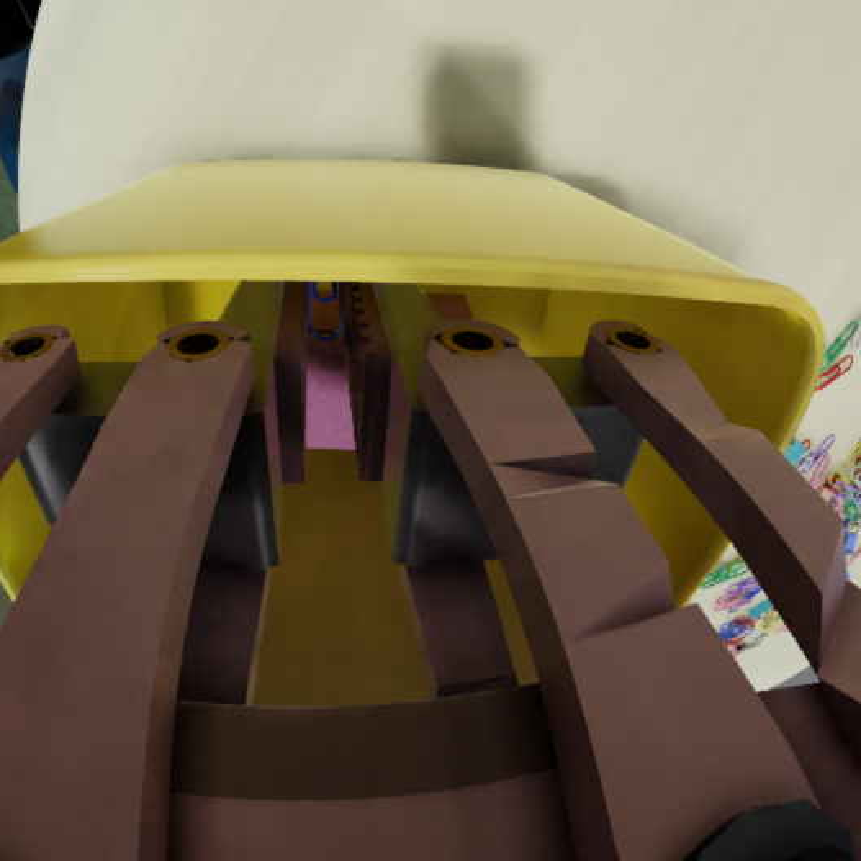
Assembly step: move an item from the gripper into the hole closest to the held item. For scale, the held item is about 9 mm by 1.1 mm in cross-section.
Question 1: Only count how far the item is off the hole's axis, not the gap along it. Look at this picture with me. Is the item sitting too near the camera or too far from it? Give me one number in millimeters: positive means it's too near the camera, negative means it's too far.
+7.3 mm
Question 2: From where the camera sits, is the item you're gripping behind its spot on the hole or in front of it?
In front
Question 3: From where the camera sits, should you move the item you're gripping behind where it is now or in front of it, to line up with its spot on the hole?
Behind
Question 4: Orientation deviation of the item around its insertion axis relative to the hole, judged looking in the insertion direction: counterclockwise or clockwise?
clockwise
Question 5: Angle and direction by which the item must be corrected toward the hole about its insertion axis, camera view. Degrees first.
16° counterclockwise
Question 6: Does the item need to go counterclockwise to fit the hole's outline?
Yes
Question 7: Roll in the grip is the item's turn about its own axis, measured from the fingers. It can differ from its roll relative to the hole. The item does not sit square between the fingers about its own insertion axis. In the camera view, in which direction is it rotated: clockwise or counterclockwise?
Clockwise
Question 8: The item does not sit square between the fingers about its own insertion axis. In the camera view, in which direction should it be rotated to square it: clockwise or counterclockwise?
Counterclockwise
